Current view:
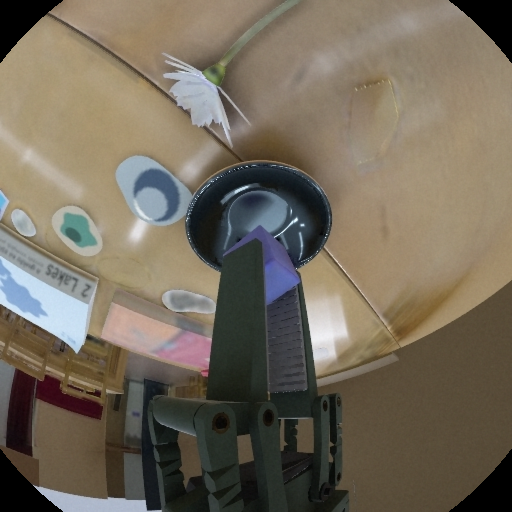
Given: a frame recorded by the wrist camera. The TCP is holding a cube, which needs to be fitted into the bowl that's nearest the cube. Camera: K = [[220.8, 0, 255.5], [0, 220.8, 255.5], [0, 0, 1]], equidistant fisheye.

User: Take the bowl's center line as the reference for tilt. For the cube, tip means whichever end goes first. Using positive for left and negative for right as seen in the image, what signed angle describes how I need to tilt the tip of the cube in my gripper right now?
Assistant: -10°

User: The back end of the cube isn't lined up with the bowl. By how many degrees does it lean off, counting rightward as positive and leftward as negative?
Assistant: +10°

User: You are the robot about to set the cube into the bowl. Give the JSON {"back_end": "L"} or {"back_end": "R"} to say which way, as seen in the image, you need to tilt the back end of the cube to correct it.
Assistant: {"back_end": "L"}

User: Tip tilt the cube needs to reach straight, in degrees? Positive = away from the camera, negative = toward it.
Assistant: -3°

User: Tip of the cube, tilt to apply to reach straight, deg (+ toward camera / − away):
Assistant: 3°

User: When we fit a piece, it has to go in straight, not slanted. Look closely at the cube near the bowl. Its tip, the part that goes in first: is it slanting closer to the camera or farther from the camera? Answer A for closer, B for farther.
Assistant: B

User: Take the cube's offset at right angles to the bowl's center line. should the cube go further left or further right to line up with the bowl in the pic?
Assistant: further right

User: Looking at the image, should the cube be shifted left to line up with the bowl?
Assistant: No
